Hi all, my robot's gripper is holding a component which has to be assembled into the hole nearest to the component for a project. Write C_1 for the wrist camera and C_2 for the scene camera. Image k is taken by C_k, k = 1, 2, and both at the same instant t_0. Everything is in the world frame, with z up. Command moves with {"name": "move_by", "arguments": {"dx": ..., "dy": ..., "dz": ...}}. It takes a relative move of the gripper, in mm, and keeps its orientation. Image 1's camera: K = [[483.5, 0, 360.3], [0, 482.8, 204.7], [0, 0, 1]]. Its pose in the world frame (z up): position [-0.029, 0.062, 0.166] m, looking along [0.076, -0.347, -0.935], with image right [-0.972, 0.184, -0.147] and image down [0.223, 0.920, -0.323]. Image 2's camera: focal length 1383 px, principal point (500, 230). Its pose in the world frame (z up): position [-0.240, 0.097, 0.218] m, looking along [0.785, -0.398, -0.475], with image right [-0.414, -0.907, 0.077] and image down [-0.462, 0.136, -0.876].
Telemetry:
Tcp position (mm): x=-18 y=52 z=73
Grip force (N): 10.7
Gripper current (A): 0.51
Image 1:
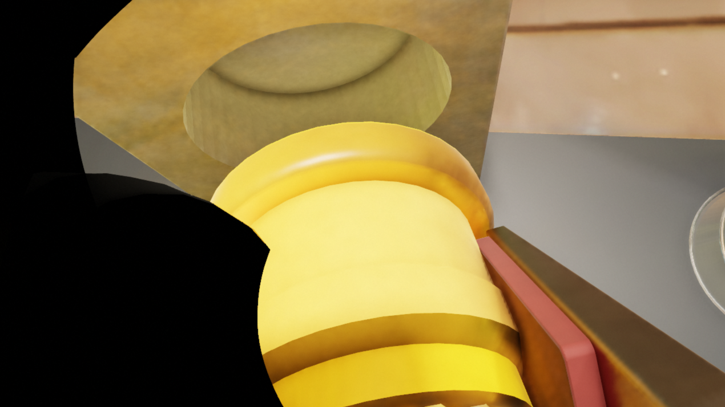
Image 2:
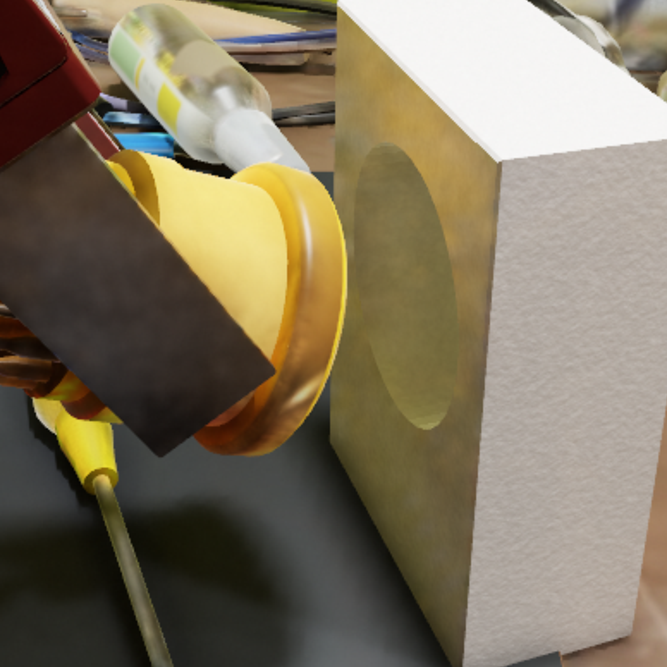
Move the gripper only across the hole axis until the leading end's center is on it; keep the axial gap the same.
{"name": "move_by", "arguments": {"dx": 1, "dy": 0, "dz": 1}}

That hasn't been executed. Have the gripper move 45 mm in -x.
{"name": "move_by", "arguments": {"dx": -45, "dy": 0, "dz": 0}}
